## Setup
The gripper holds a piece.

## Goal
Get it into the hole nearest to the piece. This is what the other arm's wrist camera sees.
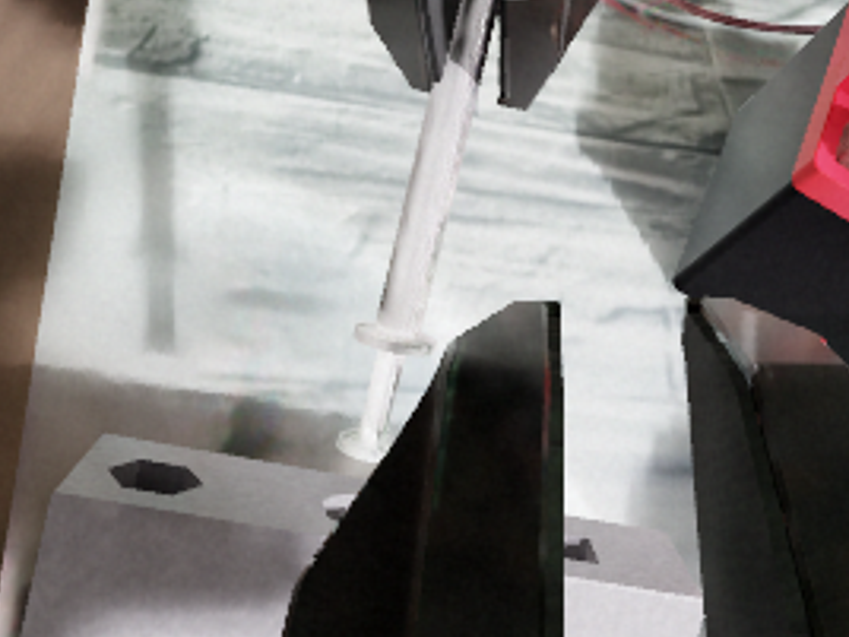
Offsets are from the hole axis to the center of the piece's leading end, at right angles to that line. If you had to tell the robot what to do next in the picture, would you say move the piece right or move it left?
I'd say move it right.
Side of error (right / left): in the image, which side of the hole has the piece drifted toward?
Left
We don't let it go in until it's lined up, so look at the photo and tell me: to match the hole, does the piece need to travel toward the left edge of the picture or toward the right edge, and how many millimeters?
Toward the right edge, 2 mm
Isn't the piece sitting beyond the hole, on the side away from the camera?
Yes
